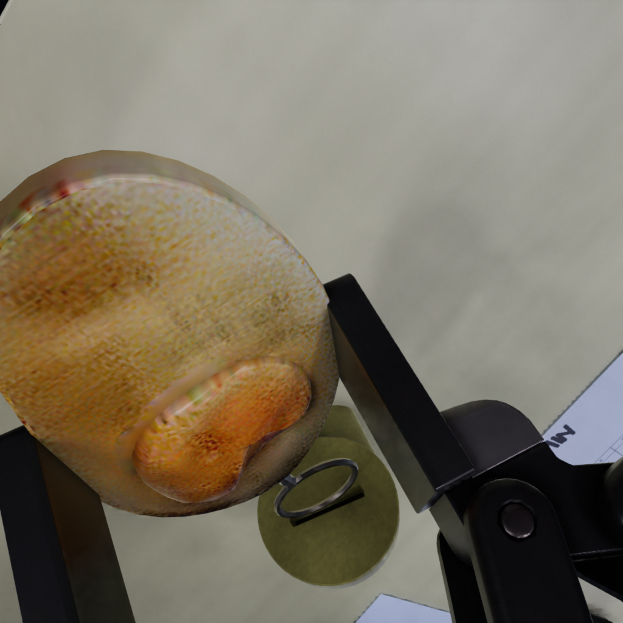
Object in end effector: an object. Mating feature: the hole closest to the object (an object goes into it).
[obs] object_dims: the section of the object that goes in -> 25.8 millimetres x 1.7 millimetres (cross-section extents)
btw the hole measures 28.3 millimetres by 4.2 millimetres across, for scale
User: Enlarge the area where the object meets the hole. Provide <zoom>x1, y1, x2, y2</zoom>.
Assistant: <zoom>130, 260, 470, 600</zoom>
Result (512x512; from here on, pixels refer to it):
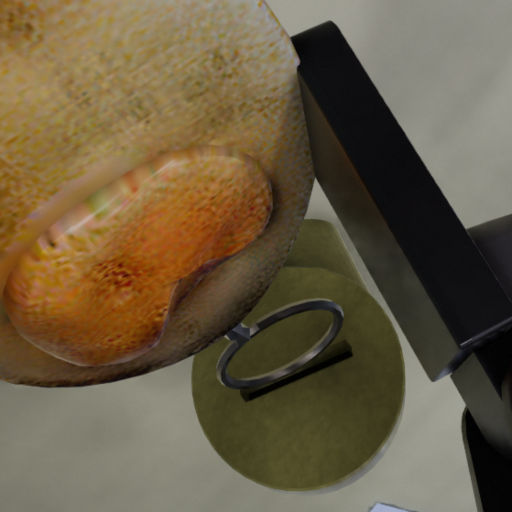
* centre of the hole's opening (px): (296, 370)
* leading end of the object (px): (294, 368)
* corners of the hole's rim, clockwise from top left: (237, 385), (347, 338), (354, 355), (243, 403)
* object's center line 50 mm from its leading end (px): (231, 257)
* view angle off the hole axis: 13°
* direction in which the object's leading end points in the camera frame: [0.21, 0.60, 0.77]
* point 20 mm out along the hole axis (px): (284, 352)

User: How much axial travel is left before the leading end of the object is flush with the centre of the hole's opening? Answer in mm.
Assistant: Can't tell exactly when looking along the axis: roughly 27 to 48 mm. A side view would help.
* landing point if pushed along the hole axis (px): (311, 396)

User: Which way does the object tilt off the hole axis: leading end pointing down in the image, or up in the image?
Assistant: down

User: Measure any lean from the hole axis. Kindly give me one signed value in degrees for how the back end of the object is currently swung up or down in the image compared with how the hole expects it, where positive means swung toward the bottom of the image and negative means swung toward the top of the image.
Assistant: -7°

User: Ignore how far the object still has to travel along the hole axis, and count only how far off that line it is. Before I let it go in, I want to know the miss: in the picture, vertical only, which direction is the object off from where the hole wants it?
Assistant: Down

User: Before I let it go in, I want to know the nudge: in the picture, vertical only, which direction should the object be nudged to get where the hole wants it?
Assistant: Up

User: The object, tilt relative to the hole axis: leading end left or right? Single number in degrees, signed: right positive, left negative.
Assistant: 4

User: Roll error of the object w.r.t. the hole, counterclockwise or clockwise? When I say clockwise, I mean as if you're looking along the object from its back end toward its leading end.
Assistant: counterclockwise

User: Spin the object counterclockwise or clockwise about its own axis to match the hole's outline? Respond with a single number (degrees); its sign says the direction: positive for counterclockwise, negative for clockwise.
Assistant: -6
